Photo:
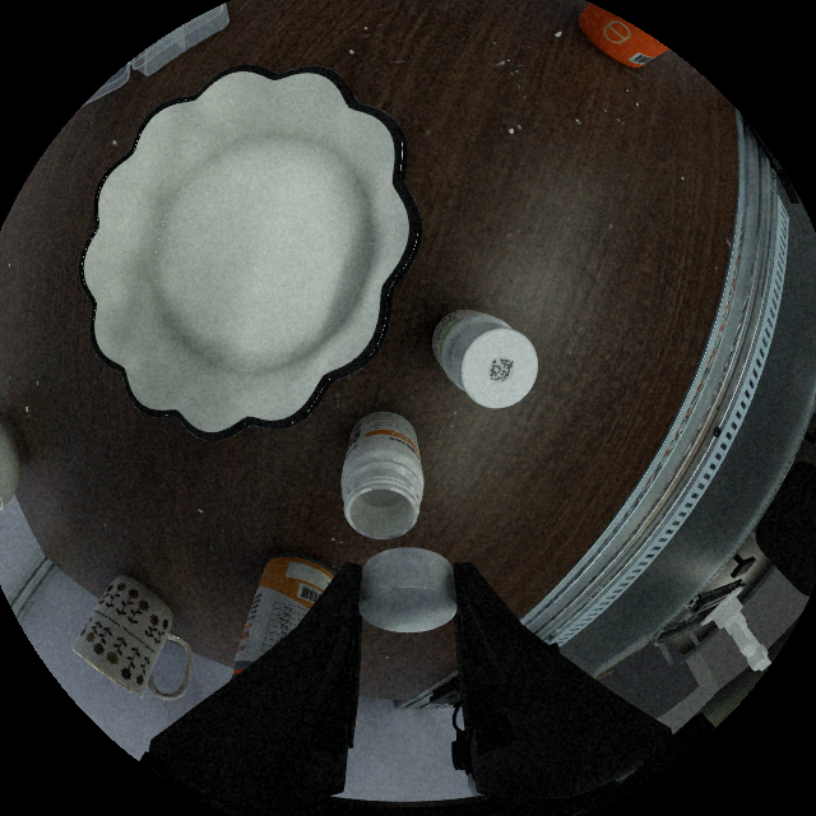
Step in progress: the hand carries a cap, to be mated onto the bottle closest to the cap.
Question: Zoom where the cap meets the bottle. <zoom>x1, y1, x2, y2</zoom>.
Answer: <zoom>310, 420, 510, 620</zoom>
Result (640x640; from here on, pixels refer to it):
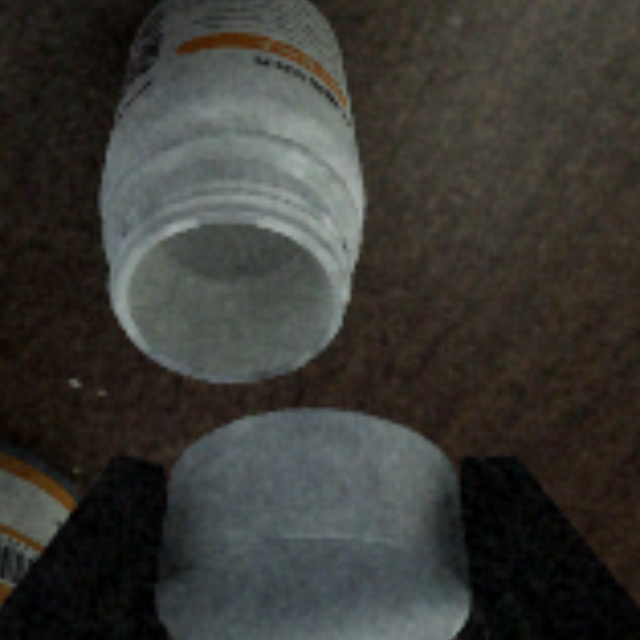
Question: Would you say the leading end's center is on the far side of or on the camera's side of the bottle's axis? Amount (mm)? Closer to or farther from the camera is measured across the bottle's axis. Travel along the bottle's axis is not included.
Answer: Far side, 12.8 mm
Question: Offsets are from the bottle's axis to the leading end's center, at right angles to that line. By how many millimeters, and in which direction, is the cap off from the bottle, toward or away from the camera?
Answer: 12.8 mm away from the camera
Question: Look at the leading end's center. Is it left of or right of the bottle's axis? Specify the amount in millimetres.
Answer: Right, 8.0 mm
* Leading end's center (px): [313, 498]
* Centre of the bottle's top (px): [229, 305]
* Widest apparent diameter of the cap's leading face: 289 px
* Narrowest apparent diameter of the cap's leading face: 164 px
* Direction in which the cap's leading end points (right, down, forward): [0.00, -0.38, 0.93]
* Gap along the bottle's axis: 16.8 mm
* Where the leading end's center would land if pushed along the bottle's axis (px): [305, 384]
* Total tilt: 3 degrees
